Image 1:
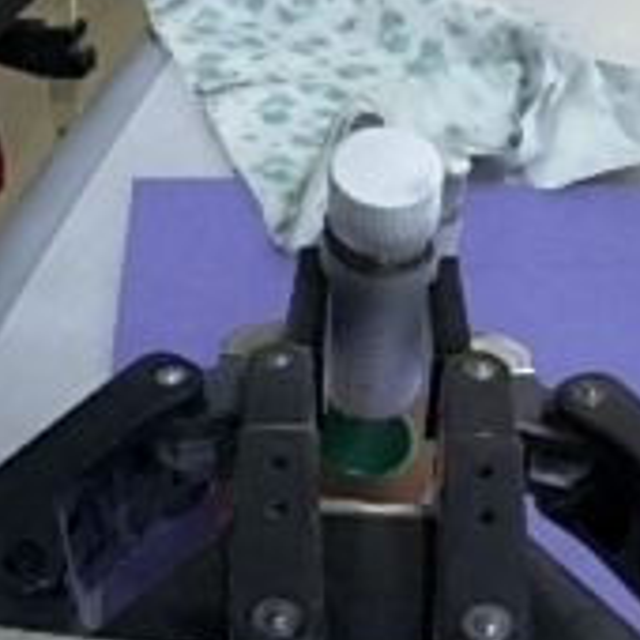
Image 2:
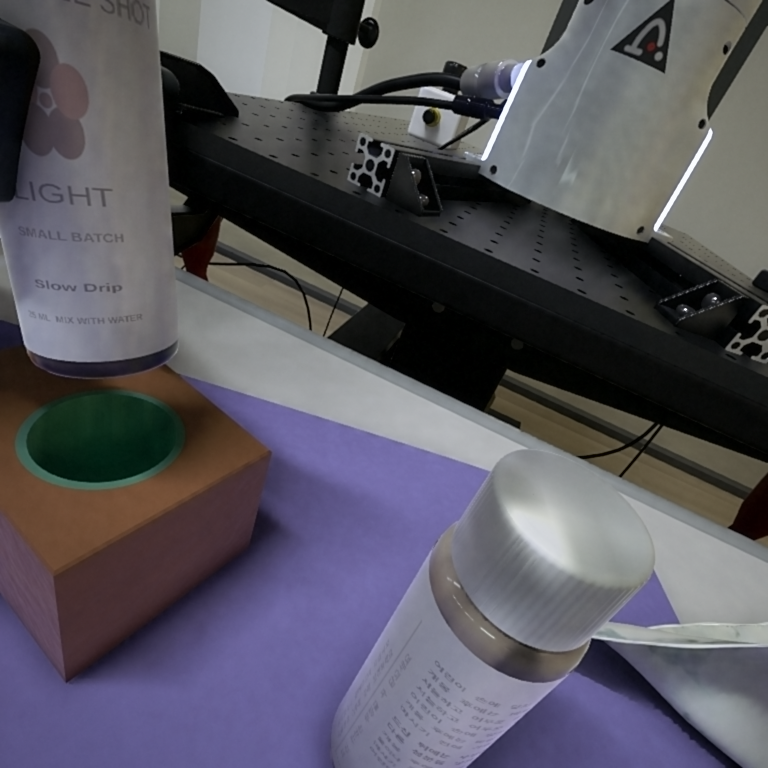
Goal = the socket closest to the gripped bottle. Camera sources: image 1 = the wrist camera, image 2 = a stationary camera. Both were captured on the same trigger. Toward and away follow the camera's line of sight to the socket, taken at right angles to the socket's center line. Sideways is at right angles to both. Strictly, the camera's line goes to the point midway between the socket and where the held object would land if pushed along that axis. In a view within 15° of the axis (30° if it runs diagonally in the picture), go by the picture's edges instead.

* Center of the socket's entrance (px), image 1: (362, 436)
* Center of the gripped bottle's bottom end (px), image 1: (371, 384)
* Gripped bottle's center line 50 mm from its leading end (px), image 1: (379, 258)
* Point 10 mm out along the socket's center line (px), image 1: (367, 412)
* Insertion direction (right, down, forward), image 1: [-0.16, 0.77, 0.62]
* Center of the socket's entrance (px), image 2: (107, 433)
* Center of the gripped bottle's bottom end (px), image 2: (109, 354)
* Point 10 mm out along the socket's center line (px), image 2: (106, 396)
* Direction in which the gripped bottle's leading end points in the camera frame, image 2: [-0.12, 0.90, 0.43]
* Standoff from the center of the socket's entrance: 20 mm
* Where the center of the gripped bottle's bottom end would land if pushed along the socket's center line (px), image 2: (110, 434)
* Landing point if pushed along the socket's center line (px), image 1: (362, 434)
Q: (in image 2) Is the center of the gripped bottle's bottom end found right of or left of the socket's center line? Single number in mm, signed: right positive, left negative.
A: 1
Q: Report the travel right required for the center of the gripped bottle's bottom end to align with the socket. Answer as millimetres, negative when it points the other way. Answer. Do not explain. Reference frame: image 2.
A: -1
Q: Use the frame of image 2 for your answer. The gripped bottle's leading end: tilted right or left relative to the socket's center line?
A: Right
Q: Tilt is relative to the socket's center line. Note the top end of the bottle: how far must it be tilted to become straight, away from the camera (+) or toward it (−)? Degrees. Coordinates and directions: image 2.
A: -12°
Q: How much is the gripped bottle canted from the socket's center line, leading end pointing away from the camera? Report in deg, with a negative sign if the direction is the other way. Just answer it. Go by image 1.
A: 13
